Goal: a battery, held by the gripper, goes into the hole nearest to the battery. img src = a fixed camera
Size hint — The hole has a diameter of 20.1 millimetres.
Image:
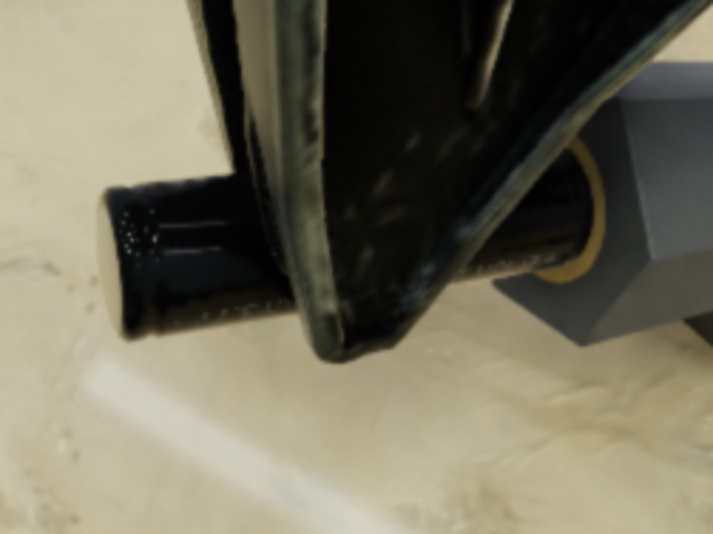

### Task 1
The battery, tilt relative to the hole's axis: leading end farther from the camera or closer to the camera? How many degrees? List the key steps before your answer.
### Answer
If it were straight, the battery would be seen about 50° from end-on
It's seen about 53° from end-on
Its back end leans 53 - 50 = 3° farther from the camera, so its leading end points closer to the camera
=> Closer, 3°

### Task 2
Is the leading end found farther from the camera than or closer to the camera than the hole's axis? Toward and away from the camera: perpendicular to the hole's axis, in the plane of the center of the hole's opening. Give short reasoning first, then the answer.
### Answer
Leading end at [562, 203], hole at [550, 203]
Gap along the axis ≈ 2.8 mm
Pushed straight in, it lands at [576, 201]
Its miss has a component of 26.0 px closer to the camera
Scale that way ≈ 4.18 px/mm
Offset = 26.0 / 4.18 = 6.2 mm
=> Closer

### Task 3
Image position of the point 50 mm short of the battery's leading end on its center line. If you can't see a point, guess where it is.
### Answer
[238, 244]

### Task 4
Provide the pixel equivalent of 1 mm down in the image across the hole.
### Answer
6.4
